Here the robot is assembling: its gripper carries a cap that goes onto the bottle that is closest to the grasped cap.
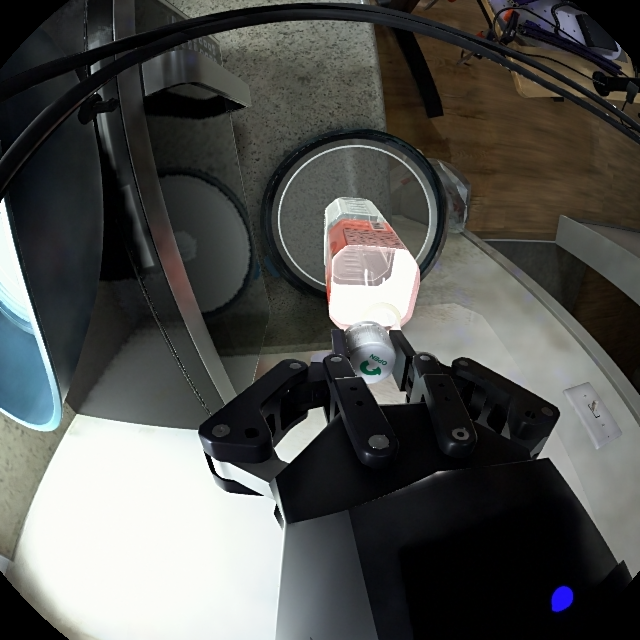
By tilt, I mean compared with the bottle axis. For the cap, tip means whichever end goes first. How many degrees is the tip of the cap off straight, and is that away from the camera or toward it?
6°, away from the camera

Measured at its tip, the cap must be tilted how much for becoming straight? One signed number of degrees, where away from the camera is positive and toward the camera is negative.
-6°

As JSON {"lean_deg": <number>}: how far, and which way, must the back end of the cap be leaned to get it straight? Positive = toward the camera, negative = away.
{"lean_deg": -6}

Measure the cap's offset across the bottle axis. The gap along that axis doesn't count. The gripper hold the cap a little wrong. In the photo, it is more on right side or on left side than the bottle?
Left side

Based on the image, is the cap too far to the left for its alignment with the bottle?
Yes

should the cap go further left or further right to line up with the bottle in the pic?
further right

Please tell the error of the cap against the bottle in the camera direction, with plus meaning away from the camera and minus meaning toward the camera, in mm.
-15.3 mm

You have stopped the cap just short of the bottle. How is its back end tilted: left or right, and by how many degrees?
Right, 3°

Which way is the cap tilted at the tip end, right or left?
Left
